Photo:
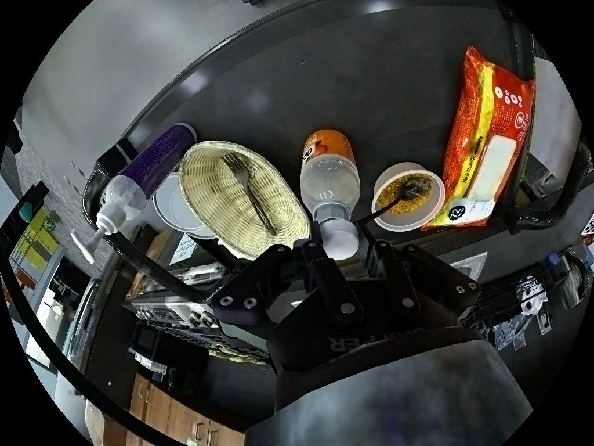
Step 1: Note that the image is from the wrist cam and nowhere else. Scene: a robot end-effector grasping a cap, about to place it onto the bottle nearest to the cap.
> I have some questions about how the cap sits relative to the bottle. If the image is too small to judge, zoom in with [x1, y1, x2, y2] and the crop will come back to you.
[280, 170, 380, 270]
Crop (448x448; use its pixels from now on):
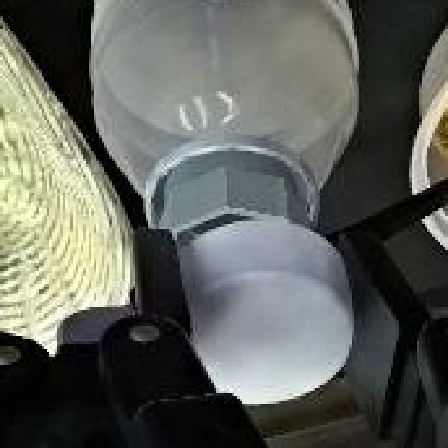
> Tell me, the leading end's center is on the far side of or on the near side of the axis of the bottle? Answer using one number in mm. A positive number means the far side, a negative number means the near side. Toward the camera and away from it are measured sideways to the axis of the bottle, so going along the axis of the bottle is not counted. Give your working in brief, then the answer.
Leading end at (255, 289), bottle at (235, 263)
Gap along the axis ≈ 3.2 mm
Pushed straight on, it lands at (254, 276)
Its miss has a component of 14.6 px to the far side
Scale that way ≈ 3.6 px/mm
Offset = 14.6 / 3.6 = 4.1 mm
Answer: 4.1
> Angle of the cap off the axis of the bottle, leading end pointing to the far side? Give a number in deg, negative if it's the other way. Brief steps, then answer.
If it were straight, the cap would be seen about 50° from end-on
It's seen about 45° from end-on
Its rear end leans 50 - 45 = 5° to the near side, so its leading end points to the far side
Answer: 5
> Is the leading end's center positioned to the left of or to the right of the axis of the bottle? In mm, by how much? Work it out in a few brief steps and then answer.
Leading end at (255, 289), bottle at (235, 263)
Gap along the axis ≈ 3.2 mm
Pushed straight on, it lands at (254, 276)
Its miss has a component of 17.9 px right
Scale that way ≈ 5.45 px/mm
Offset = 17.9 / 5.45 = 3.3 mm
Answer: right, 3.3 mm
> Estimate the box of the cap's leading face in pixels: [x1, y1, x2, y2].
[162, 218, 347, 351]
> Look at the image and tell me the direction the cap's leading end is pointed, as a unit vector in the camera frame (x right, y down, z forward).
[0.07, -0.66, 0.74]
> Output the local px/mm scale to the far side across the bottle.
3.7
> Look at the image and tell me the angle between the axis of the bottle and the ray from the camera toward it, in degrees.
48°
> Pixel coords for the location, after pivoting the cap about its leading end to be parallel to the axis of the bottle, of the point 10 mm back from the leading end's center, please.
(258, 333)
